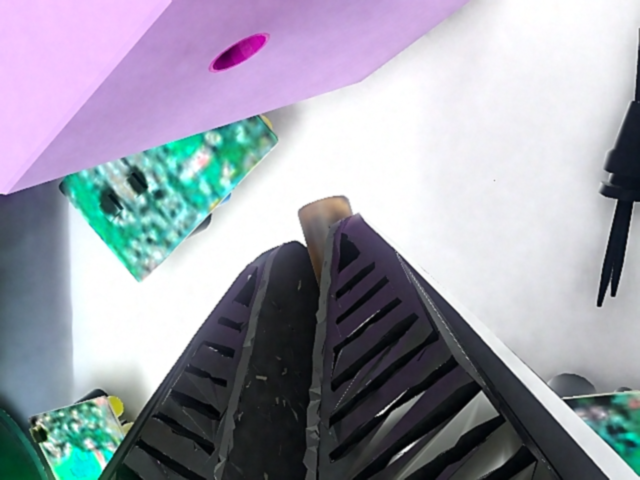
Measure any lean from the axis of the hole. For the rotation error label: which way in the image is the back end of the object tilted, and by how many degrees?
Left, 13°
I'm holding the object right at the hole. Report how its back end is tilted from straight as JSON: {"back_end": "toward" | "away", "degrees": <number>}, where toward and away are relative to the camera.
{"back_end": "toward", "degrees": 12}
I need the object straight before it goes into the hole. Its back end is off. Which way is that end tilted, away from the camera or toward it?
Toward the camera.
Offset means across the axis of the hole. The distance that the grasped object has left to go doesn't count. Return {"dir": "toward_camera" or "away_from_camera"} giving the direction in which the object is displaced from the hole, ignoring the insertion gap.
{"dir": "away_from_camera"}
